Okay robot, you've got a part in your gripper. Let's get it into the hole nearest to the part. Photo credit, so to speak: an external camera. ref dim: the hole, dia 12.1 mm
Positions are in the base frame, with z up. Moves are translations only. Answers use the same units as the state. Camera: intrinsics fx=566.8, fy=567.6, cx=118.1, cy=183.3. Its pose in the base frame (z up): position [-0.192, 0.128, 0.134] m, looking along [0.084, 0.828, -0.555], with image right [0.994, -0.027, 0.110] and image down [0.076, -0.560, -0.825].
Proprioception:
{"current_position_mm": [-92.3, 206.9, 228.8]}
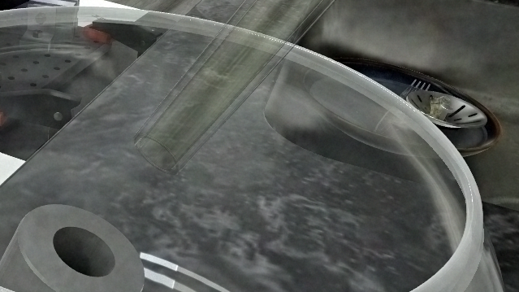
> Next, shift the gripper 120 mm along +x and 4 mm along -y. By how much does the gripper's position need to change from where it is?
[120.0, -4.0, 0.0]
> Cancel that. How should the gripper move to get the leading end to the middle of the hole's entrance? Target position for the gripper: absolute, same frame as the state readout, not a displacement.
[-103.5, 198.7, 212.8]
